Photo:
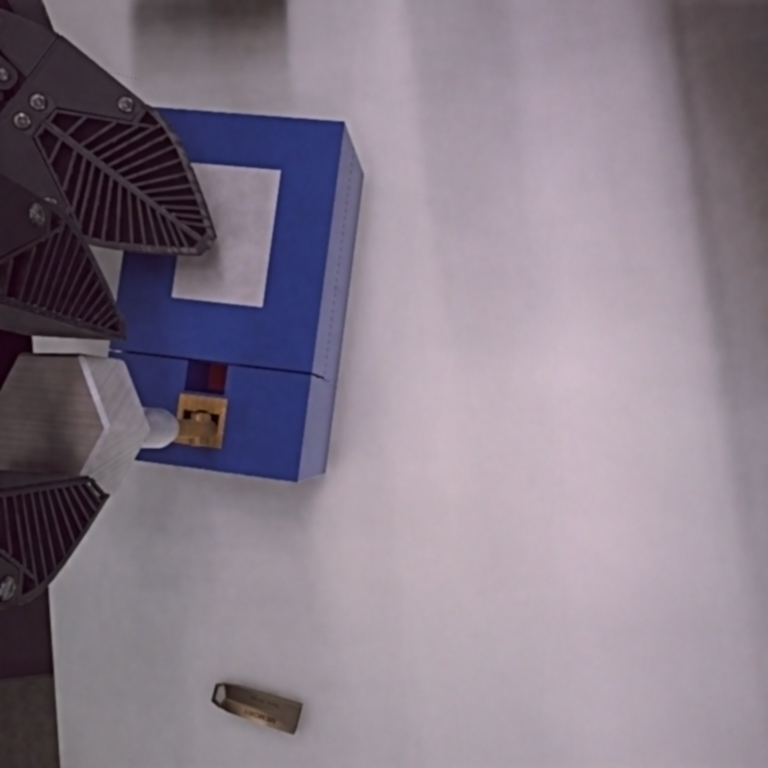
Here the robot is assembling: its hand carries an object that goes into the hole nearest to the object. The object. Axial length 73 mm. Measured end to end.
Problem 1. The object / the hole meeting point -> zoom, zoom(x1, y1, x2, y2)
zoom(110, 330, 290, 510)
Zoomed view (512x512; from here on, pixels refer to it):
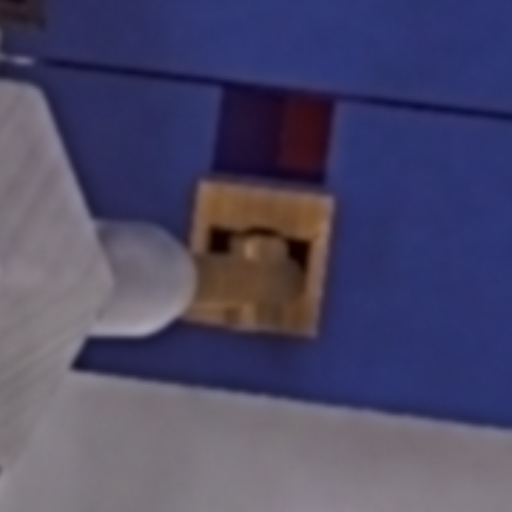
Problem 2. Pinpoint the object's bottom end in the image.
[297, 283]
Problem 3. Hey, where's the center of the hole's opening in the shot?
[256, 258]
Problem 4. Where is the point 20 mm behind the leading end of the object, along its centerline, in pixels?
[192, 280]
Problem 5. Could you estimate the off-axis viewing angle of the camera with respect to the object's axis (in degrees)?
35°
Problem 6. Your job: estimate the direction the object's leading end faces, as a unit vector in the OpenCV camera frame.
[0.36, 0.08, 0.93]
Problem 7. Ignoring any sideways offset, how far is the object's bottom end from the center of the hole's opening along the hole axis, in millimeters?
7 mm
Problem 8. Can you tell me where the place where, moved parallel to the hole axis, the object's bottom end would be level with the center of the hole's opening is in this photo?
[317, 283]
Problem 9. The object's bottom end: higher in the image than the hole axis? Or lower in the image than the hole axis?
lower
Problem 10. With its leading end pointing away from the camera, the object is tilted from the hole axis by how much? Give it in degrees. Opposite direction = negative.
-15
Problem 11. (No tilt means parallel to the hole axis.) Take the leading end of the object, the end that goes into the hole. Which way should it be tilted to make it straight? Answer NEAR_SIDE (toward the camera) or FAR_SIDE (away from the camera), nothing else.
FAR_SIDE
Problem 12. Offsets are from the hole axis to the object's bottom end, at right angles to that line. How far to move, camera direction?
8 mm away from the camera.
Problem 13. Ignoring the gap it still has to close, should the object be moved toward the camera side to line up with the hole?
No
